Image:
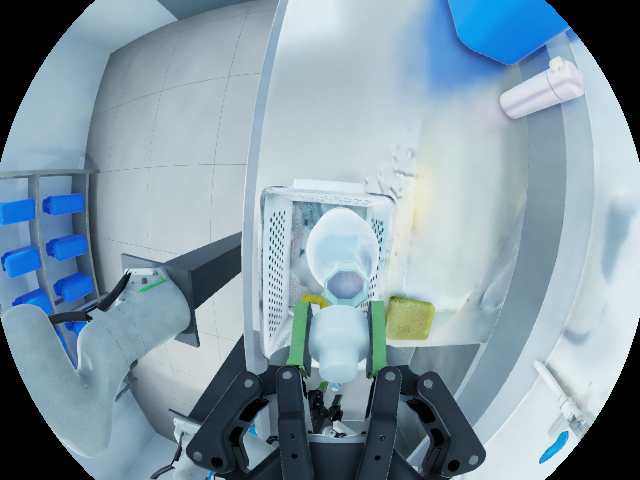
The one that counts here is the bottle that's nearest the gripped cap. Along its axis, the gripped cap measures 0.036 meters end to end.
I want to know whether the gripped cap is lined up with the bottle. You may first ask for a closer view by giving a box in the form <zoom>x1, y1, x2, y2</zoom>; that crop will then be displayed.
<zoom>250, 240, 420, 410</zoom>
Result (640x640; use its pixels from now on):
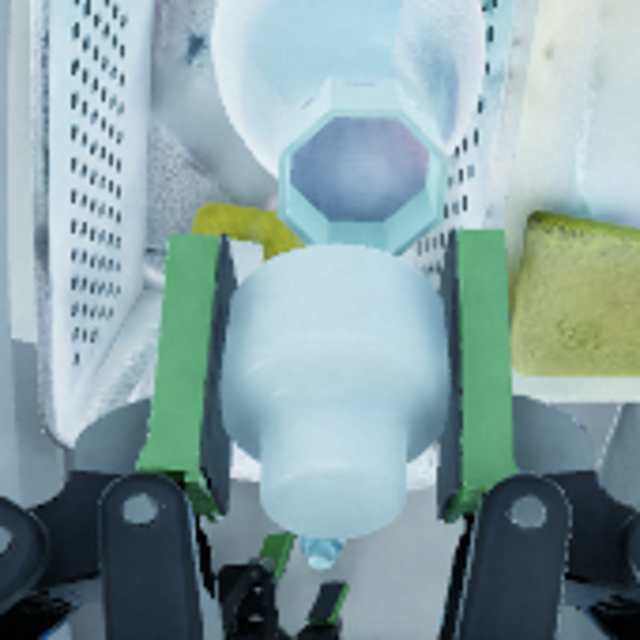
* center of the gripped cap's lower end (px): [335, 322]
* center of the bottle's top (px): [362, 189]
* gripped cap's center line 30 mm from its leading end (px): [333, 471]
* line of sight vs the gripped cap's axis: 44°
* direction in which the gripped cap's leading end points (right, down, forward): [0.07, -0.38, 0.92]
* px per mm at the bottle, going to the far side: 5.6
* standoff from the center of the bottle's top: 1.01 cm
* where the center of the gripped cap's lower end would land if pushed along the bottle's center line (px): [335, 290]
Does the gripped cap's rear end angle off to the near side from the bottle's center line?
no
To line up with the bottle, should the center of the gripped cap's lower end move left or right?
right
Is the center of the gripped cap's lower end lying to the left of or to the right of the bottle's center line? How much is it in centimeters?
left, 0.51 cm
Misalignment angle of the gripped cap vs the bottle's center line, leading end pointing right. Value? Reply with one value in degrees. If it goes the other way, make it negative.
+1
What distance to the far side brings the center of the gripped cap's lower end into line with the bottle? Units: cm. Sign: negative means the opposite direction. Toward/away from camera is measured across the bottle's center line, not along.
-1.88
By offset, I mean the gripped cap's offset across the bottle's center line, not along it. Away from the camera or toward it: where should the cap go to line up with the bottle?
Toward it
